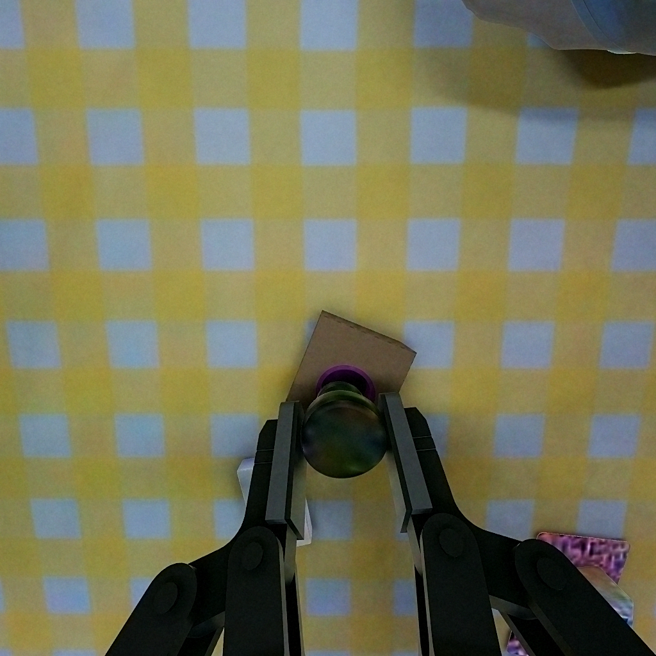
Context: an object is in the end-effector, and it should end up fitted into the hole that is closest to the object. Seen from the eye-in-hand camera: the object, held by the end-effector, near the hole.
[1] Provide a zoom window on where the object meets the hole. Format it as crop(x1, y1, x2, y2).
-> crop(300, 350, 400, 450)
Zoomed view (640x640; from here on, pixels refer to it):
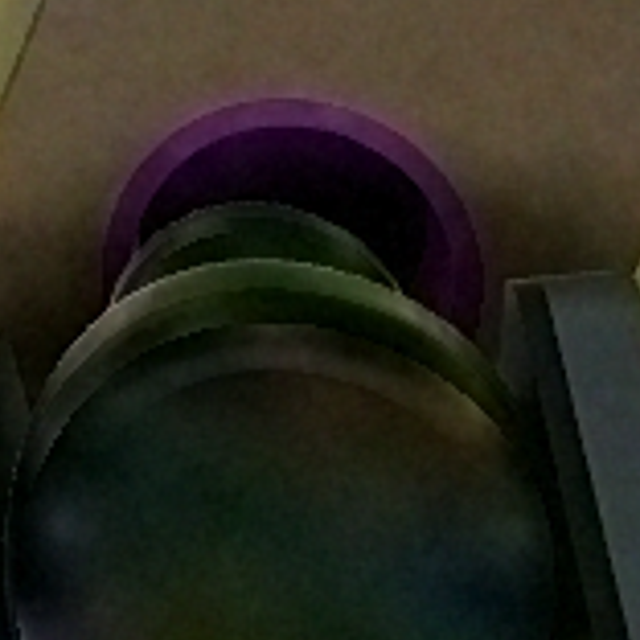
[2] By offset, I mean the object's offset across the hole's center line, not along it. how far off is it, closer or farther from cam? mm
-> farther, 1.1 mm
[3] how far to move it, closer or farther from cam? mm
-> closer, 1.1 mm
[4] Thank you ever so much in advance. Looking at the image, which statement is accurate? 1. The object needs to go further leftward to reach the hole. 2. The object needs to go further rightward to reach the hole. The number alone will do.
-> 2
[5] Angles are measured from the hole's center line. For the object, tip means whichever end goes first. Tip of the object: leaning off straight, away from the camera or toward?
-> Toward
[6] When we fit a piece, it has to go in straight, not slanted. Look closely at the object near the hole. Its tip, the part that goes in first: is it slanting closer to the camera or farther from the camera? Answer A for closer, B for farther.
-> A
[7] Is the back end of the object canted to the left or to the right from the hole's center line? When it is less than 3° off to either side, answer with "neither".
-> neither
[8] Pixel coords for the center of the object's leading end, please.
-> (259, 342)
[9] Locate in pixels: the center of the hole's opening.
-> (292, 280)
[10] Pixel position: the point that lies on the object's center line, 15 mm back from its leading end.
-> (264, 453)
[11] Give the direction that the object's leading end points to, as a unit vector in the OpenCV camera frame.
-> [0.02, -0.17, 0.99]
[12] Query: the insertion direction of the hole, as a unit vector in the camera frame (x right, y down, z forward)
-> [0.00, -0.12, 0.99]
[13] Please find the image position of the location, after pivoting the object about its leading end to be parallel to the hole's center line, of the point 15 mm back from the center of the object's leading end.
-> (269, 443)
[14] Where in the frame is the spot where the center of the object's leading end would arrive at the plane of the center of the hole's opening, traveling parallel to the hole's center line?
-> (254, 300)
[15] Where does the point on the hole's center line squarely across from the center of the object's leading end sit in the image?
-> (299, 322)
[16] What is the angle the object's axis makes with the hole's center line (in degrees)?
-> 3°
